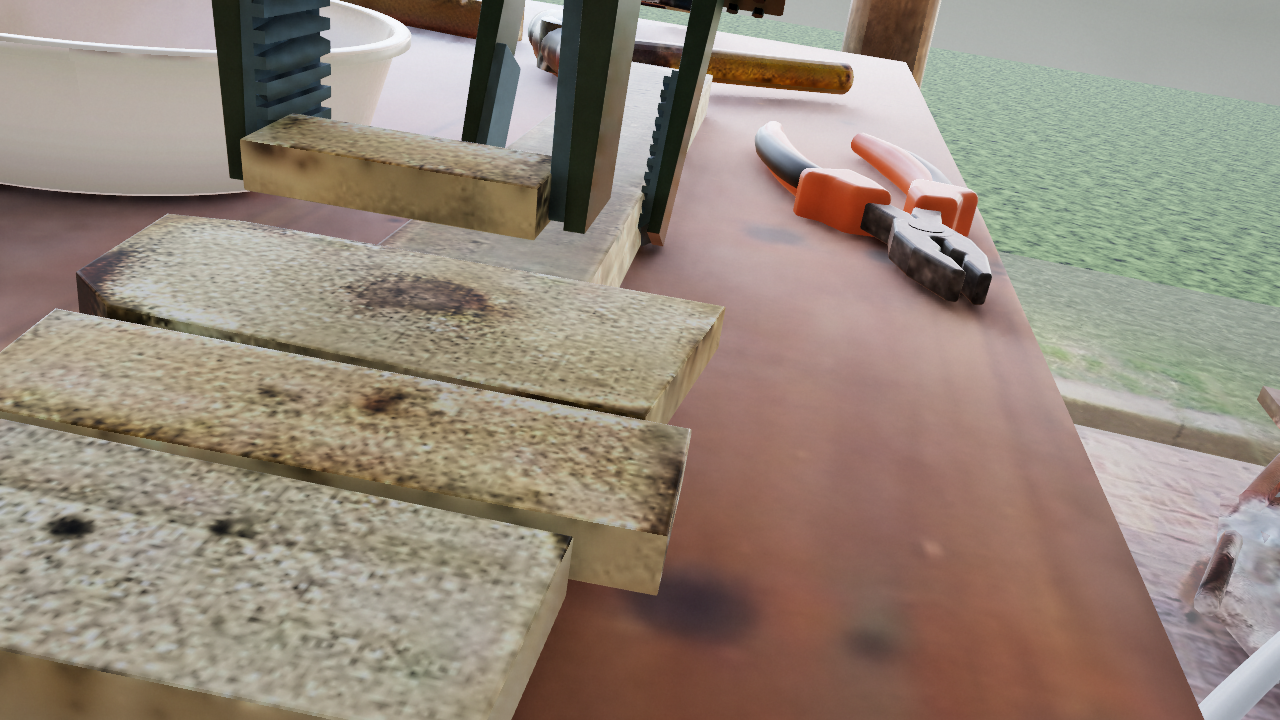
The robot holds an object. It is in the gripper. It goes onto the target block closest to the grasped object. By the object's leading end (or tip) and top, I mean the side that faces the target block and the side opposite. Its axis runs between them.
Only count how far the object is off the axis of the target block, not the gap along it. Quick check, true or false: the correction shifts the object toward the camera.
True
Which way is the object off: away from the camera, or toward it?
away
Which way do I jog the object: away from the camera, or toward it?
toward
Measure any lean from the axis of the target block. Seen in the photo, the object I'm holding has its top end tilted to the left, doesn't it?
Yes
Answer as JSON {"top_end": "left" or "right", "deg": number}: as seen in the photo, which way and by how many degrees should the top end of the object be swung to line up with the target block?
{"top_end": "right", "deg": 3}
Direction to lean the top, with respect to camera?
Away from the camera.
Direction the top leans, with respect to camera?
Toward the camera.
